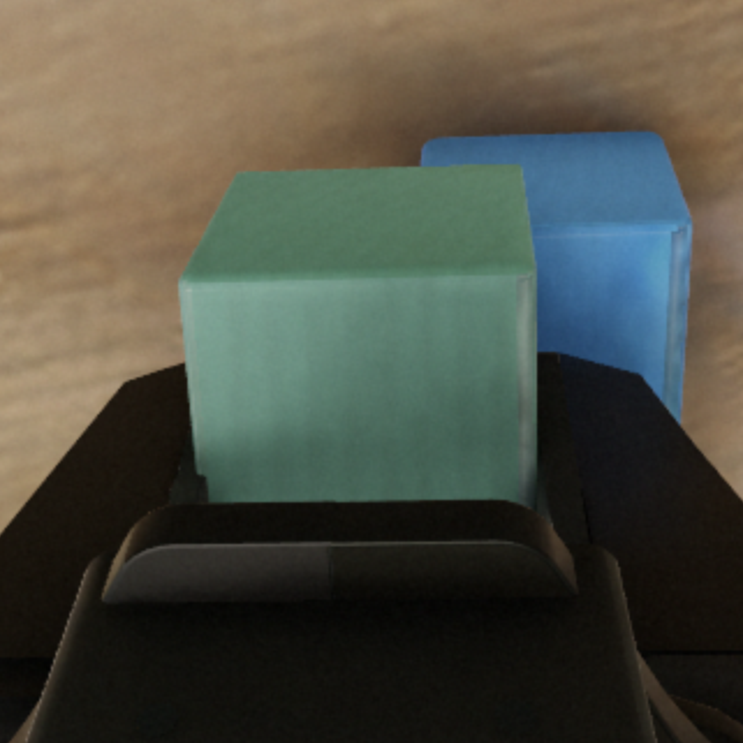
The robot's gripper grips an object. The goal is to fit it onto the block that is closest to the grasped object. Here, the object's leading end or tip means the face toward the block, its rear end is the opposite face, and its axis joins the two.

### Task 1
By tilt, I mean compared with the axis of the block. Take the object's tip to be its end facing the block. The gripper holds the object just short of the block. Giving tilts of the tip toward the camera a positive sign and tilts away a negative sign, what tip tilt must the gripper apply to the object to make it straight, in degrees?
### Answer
+4°

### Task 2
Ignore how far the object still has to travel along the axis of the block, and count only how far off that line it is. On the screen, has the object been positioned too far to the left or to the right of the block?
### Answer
It has been positioned too far to the left.

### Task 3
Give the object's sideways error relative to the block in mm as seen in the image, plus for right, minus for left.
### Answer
-18.1 mm

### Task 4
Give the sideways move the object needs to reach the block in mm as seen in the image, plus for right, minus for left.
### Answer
+18.1 mm

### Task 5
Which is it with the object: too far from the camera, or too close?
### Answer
Too close to the camera, 7.5 mm.
